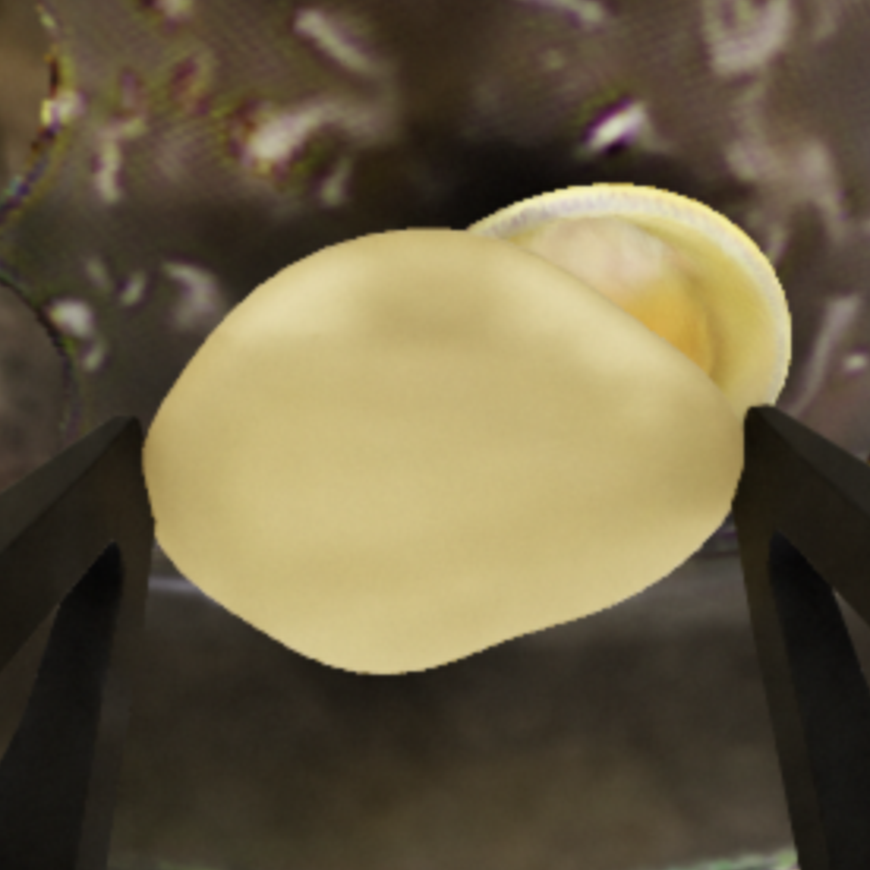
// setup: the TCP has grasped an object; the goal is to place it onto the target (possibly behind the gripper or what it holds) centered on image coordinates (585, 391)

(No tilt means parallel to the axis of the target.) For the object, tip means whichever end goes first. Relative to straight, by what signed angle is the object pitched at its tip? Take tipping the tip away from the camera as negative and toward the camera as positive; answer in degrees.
+10°

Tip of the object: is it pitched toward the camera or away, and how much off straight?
Toward, 10°

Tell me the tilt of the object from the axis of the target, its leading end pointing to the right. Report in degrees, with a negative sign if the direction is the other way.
5

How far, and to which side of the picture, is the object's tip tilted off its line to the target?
5° to the right

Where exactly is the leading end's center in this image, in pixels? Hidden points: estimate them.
x=445, y=458

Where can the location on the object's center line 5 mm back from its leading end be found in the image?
x=446, y=494

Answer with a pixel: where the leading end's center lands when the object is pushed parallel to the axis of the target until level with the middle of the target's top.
x=440, y=401

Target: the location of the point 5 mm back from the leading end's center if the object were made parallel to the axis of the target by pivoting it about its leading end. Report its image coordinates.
x=448, y=488
